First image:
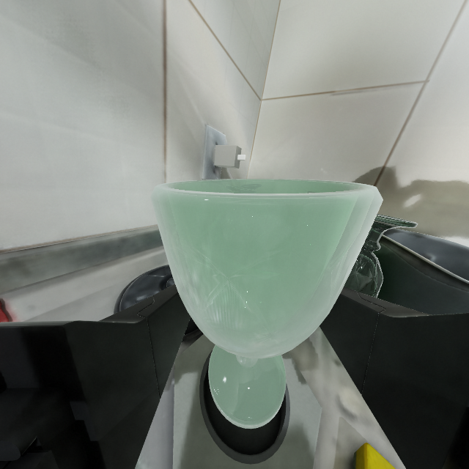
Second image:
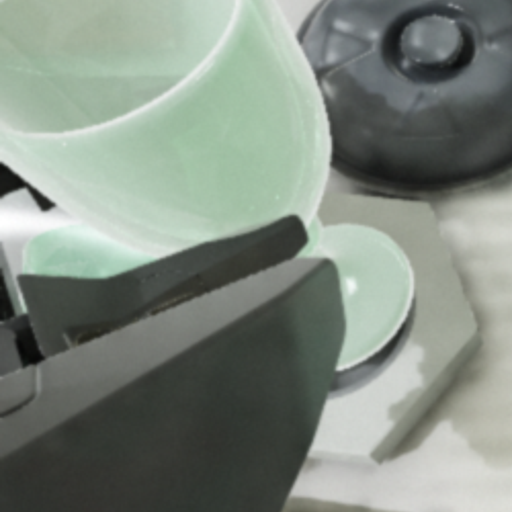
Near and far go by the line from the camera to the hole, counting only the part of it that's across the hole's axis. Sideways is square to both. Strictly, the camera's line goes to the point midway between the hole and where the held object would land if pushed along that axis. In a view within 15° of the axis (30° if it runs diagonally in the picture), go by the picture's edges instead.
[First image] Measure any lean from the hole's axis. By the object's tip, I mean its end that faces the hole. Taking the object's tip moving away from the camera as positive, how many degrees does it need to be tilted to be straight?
-7°

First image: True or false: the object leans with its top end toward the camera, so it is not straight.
True

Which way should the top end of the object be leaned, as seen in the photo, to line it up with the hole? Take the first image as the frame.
Right

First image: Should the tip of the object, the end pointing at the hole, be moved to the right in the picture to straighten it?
No

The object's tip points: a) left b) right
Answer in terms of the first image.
b

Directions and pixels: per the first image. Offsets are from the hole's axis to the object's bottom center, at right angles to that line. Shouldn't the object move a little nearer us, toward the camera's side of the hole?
Yes

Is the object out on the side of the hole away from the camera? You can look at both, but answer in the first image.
Yes
